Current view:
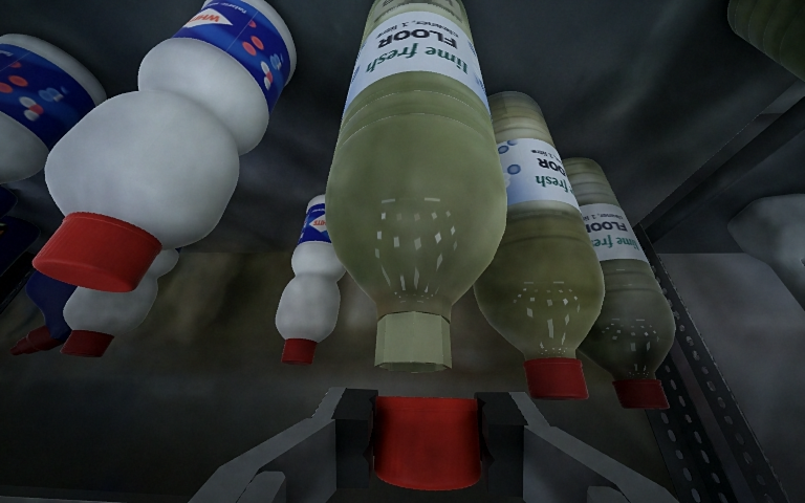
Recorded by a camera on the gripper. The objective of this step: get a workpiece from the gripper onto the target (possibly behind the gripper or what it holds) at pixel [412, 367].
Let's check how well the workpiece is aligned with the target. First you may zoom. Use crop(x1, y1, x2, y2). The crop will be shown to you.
crop(340, 293, 550, 503)
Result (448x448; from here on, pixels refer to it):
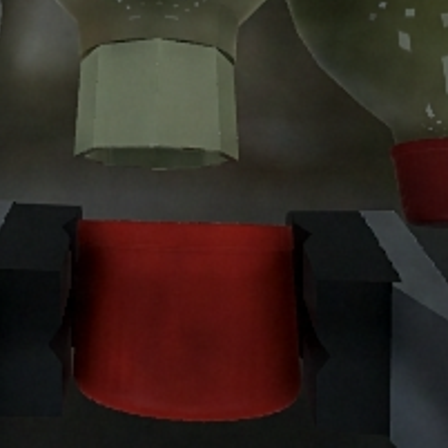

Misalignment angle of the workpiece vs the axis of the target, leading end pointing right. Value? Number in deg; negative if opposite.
-0.3

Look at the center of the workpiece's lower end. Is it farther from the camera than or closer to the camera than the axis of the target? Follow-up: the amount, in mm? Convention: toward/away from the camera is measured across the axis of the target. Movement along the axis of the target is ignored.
Unclear from this view: probably between 6.0 mm closer and 4.0 mm farther. I'd look again from closer, or from another side.

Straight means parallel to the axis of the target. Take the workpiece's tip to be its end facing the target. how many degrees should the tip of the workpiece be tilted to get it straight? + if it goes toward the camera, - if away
-3.1°

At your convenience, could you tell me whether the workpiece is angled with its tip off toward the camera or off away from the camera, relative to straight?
Toward
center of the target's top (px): x=154, y=158
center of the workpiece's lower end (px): x=183, y=222
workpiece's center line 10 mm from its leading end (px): x=184, y=306
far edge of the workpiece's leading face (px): x=181, y=222
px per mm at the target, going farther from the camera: 1.0
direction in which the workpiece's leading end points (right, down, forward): [0.02, -0.88, 0.47]
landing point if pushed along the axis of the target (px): x=182, y=157
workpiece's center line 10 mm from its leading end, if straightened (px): x=184, y=306
